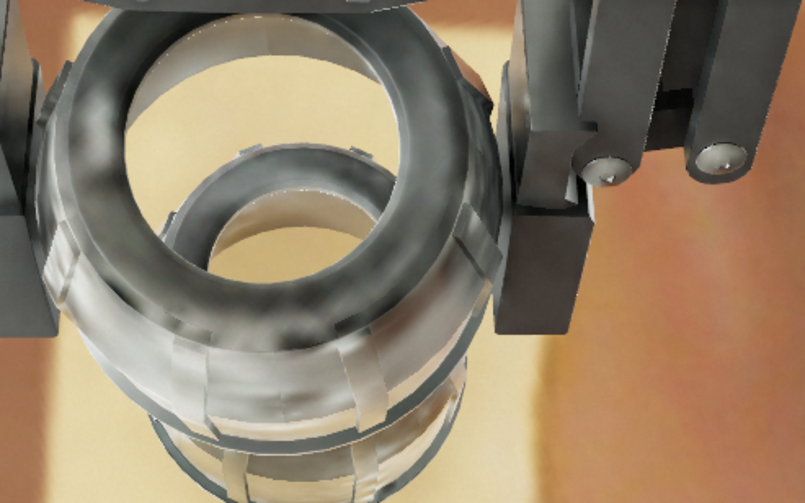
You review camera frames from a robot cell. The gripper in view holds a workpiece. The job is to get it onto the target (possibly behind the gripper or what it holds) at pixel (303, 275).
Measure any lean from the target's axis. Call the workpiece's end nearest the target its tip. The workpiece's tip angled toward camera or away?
away
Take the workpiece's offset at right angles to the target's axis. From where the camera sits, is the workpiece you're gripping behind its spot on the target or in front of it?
In front
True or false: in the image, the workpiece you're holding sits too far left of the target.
True
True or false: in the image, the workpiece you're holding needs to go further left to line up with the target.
False
